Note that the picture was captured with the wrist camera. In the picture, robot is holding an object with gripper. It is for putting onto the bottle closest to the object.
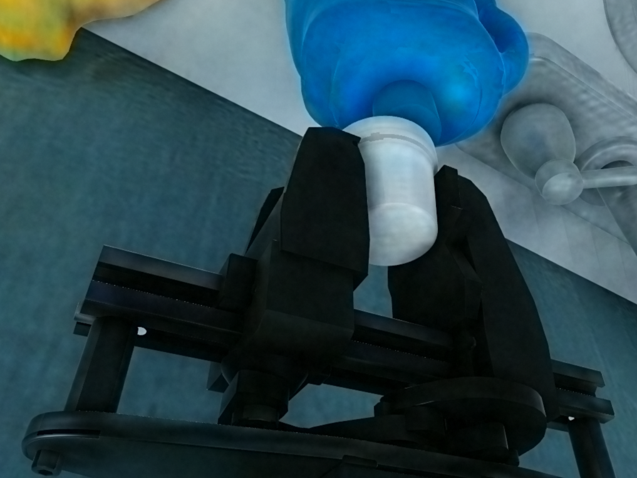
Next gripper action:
Swing the object's back end 7 degrees to the near side, pivoting on its leading end. Shift the object 7.2 mm right and 2.2 mm to the near side. Then push it straight on.
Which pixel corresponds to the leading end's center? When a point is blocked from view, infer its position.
x=380, y=157
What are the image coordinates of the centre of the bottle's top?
x=408, y=133
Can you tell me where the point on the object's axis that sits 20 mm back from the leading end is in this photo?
x=389, y=223
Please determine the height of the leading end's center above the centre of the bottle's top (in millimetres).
4.8 mm
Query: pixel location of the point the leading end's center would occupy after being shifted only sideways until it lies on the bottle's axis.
x=411, y=145
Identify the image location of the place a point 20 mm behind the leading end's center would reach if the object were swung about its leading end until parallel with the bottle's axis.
x=387, y=214
